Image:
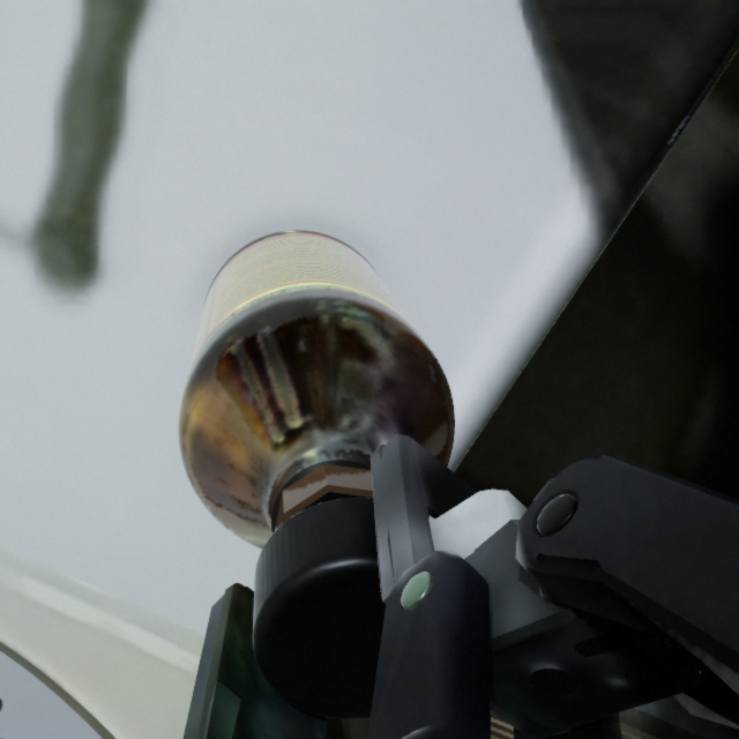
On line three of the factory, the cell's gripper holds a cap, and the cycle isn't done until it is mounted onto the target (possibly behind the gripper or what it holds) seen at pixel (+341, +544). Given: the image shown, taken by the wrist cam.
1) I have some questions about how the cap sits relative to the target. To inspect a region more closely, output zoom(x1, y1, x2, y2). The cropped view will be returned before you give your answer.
zoom(200, 329, 610, 739)
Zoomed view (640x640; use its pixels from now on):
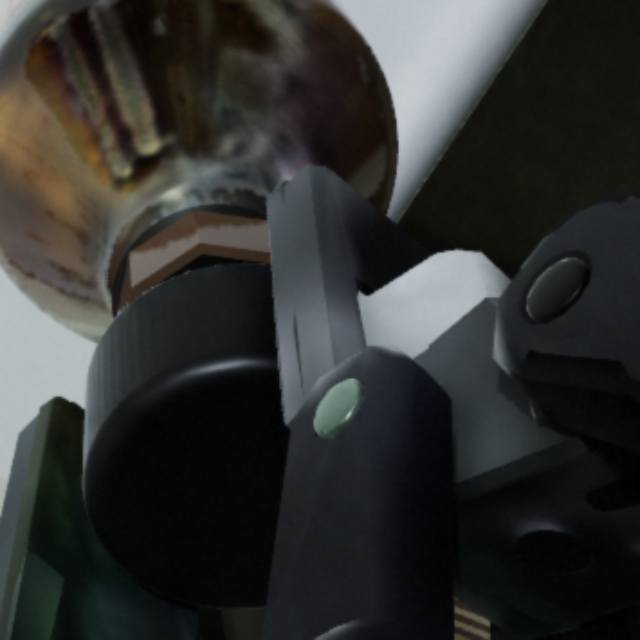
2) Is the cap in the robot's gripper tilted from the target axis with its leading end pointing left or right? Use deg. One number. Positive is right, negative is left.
4.3
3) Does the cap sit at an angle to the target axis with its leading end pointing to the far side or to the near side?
Near side
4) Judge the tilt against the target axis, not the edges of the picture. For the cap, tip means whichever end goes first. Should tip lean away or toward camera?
away
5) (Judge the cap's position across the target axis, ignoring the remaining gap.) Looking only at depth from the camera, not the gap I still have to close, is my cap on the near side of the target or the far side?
It's on the near side.
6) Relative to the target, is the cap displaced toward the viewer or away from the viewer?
Toward the viewer
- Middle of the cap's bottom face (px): (238, 389)
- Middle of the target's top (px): (220, 336)
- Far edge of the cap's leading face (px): (262, 503)
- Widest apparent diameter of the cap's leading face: 303 px
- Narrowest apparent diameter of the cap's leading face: 243 px
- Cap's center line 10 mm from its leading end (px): (243, 455)
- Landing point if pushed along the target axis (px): (216, 279)
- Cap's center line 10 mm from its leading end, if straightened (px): (249, 443)
